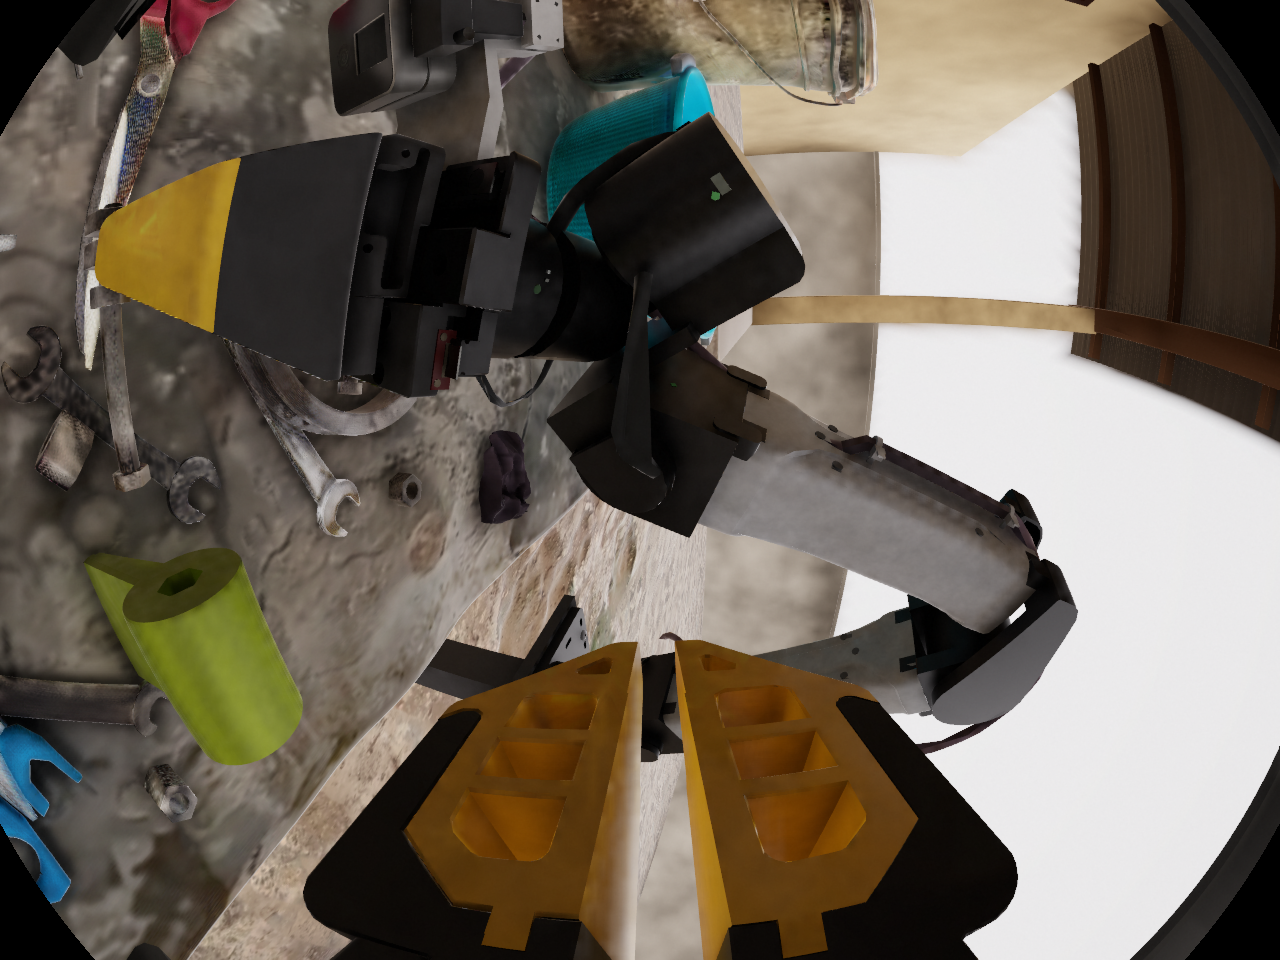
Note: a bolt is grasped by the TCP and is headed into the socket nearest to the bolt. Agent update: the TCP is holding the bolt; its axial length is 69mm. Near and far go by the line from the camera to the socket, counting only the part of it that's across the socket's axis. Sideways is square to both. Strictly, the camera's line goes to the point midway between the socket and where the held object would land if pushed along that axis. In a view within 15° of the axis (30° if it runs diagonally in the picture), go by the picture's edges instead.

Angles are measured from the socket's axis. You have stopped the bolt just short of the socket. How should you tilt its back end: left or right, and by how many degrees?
Left, 3.6°
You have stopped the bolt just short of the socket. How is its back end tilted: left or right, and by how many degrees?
Right, 3.6°
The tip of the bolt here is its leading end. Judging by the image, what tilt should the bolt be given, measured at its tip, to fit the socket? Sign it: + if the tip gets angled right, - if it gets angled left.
3.6°
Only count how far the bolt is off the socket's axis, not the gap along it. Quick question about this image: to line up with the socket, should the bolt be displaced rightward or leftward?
It should be displaced rightward.
